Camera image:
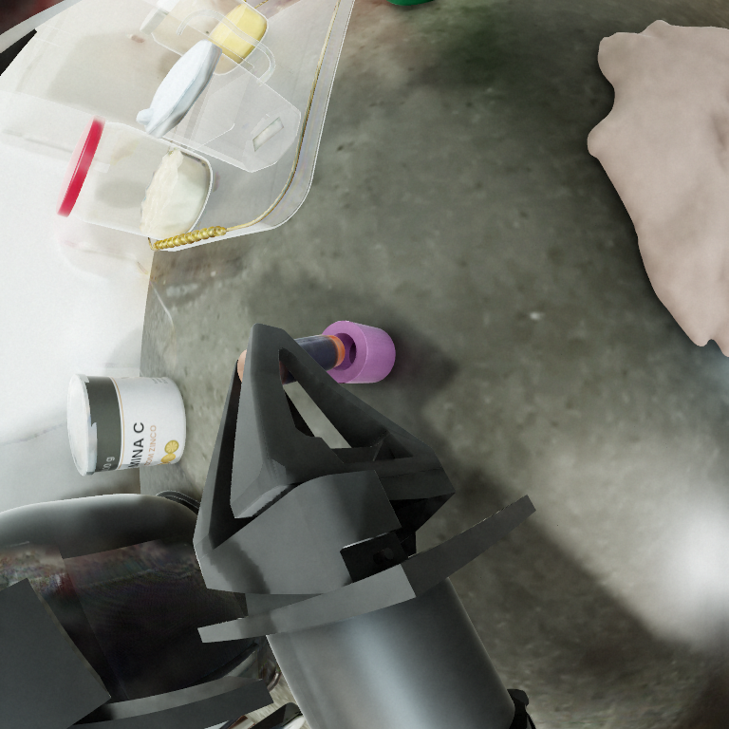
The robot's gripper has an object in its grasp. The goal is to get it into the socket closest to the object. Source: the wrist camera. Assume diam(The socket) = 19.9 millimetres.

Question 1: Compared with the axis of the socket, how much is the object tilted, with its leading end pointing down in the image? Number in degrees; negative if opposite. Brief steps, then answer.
Leading end at (331, 351)
30 mm back along its center line: (295, 359)
If it were straight, that would be at (289, 346)
The difference has a component of 12.3 px down in the image
At about 2.29 px/mm, that's 12.3 / 2.29 = 5.4 mm
Its tail end leans asin(5.4 / 30) = 10° that way, so its leading end points up in the image
Answer: -10

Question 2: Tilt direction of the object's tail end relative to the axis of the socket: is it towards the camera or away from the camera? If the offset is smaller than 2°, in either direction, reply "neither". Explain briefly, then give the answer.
If it were straight, the object would be seen about 38° from end-on
It's seen about 32° from end-on
Its tail end leans 38 - 32 = 6° towards the camera, so its leading end points away from the camera
Answer: towards

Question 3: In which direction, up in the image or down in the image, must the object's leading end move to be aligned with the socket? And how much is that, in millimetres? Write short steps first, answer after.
Leading end at (331, 351), socket at (340, 351)
Gap along the axis ≈ 7.7 mm
Pushed straight in, it lands at (340, 351)
Its miss has a component of 0.2 px down in the image
Scale that way ≈ 1.92 px/mm
Offset = 0.2 / 1.92 = 0.1 mm
Answer: up, 0.1 mm

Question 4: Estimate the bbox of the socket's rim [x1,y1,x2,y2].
[325, 332, 356, 370]

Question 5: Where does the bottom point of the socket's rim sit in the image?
(338, 370)
